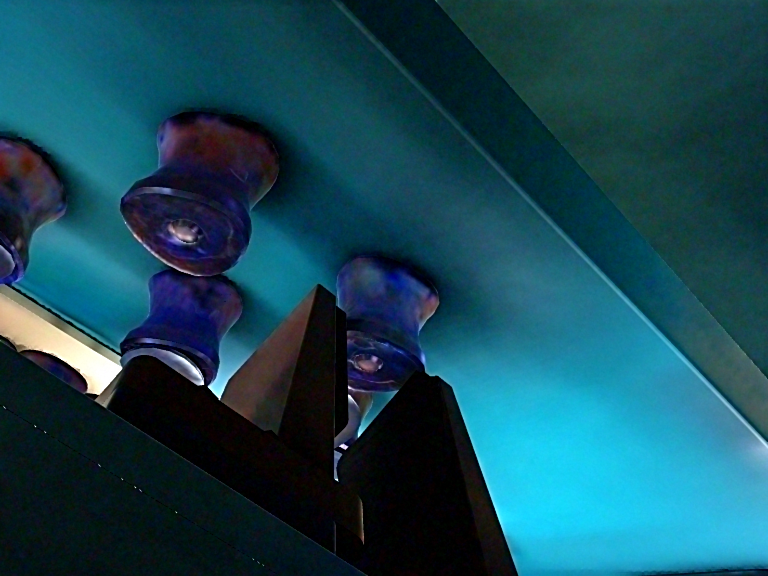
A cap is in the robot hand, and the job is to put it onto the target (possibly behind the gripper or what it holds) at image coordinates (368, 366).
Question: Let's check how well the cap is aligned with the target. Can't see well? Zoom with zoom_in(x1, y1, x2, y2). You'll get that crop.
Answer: zoom_in(70, 180, 460, 570)
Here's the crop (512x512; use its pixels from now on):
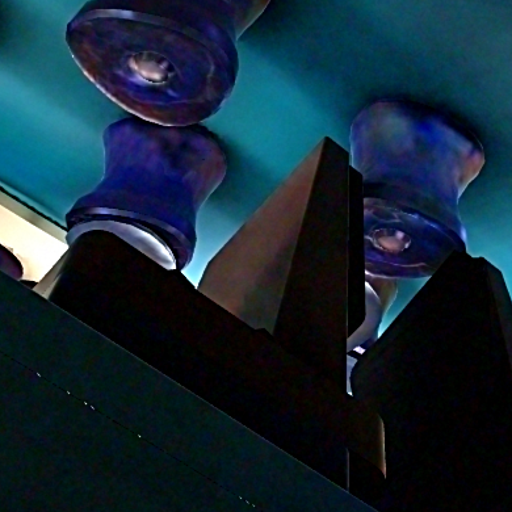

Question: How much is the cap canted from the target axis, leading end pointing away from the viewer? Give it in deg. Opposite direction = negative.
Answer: 18

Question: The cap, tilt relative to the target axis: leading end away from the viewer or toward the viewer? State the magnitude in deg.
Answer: Away, 18°
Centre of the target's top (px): (391, 245)
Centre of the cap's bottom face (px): (315, 306)
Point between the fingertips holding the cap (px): (355, 271)
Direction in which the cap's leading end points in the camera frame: [0.12, -0.55, 0.83]
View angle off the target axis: 59°
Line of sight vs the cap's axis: 45°
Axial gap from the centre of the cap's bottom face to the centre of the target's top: 13.7 mm
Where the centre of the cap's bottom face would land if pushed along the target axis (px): (335, 231)
